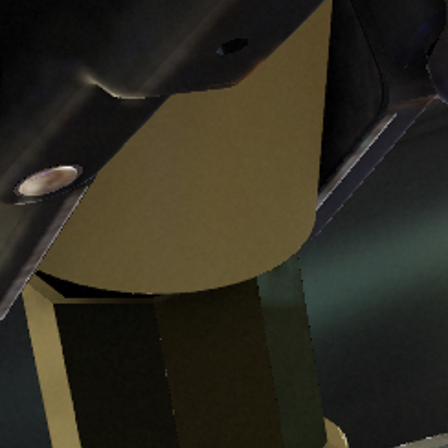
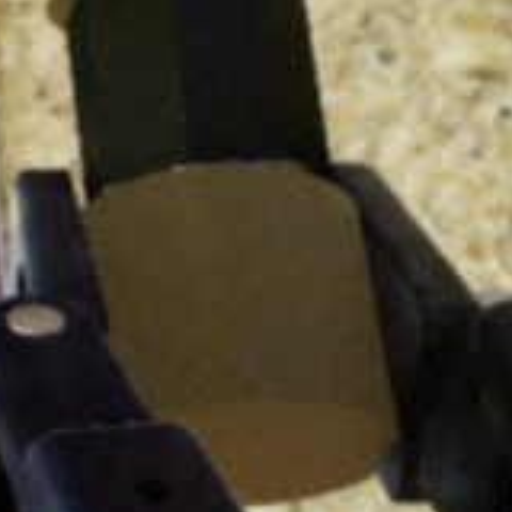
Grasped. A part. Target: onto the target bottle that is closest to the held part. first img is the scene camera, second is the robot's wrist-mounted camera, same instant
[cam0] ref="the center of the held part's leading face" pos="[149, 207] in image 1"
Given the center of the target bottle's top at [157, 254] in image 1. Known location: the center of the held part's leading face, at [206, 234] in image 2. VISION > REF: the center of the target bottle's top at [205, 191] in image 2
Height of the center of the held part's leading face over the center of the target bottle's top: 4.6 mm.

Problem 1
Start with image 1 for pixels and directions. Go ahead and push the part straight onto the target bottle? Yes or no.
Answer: No. Tilt the part's rear end 10° left and 14° away from the camera, pivoting on its leading end. Then guide it straight on.
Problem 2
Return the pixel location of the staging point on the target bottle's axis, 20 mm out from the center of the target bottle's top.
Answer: [122, 57]
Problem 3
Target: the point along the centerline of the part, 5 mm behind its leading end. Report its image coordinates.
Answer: [151, 162]
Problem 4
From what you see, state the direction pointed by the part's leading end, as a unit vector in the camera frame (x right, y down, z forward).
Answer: [-0.11, 0.85, 0.51]
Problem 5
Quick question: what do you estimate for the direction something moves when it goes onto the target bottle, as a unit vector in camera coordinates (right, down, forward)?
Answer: [0.12, 0.94, 0.33]
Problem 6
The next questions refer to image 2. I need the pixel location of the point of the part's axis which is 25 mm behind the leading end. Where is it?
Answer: [234, 455]
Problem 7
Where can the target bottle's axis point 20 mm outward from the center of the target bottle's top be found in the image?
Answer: [230, 375]
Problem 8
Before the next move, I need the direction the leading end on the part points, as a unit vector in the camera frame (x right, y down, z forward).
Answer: [0.00, -0.86, 0.52]
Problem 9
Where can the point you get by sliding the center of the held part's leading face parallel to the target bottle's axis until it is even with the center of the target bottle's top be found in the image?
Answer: [201, 193]
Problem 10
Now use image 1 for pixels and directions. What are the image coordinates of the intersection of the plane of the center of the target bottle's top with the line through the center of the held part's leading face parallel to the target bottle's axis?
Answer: [157, 252]
